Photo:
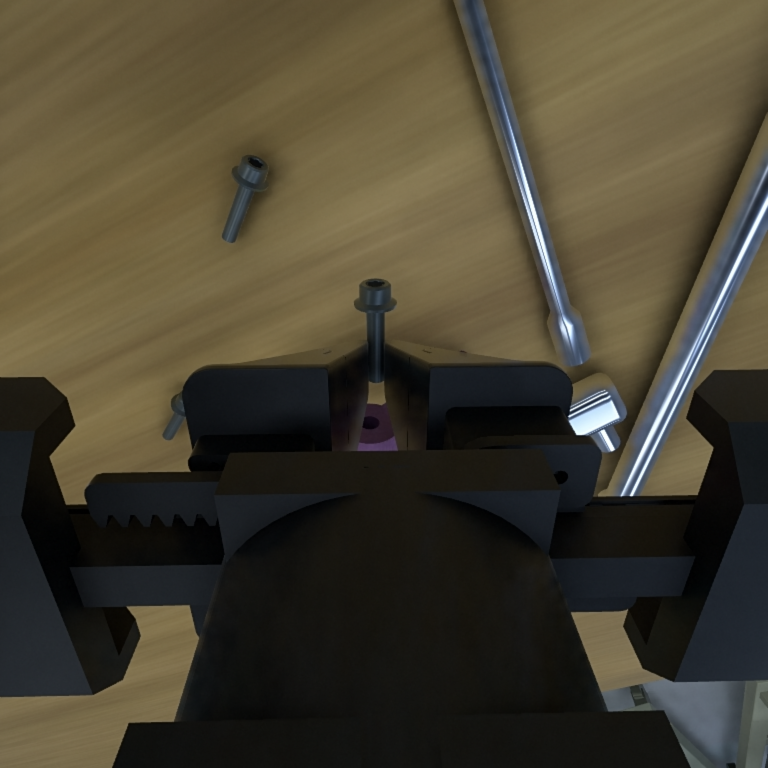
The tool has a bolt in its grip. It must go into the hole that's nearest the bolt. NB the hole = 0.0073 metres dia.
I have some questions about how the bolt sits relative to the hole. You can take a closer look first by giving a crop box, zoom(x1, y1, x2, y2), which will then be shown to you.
zoom(220, 290, 470, 540)
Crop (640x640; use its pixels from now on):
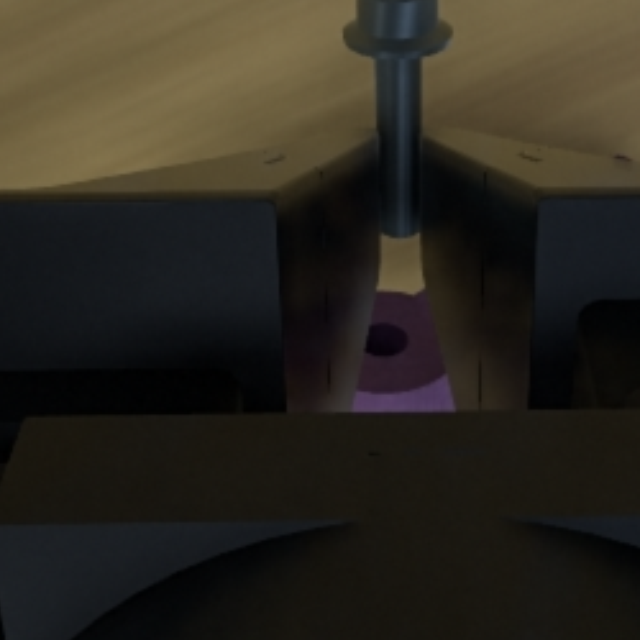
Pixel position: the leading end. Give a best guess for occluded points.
[400, 227]
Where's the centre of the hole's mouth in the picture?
[383, 339]
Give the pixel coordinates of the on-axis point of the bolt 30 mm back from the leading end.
[397, 7]
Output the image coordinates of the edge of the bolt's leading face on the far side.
[400, 217]
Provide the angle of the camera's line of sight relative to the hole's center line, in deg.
49 degrees
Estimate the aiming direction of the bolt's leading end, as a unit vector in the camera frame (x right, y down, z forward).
[0.01, 0.86, 0.51]
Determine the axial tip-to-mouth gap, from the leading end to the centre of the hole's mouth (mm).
25.1 mm
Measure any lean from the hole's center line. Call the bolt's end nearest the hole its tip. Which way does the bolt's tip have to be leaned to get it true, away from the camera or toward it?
Away
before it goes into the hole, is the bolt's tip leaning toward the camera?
yes
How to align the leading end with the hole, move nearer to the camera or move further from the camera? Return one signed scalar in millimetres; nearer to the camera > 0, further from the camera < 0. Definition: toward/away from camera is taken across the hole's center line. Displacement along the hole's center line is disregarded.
-6.9
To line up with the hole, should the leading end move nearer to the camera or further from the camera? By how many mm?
Further, 6.9 mm
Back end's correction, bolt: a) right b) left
a
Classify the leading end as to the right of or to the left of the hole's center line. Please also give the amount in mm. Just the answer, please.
Right, 1.9 mm
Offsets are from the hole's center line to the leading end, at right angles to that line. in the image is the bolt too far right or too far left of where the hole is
too far right
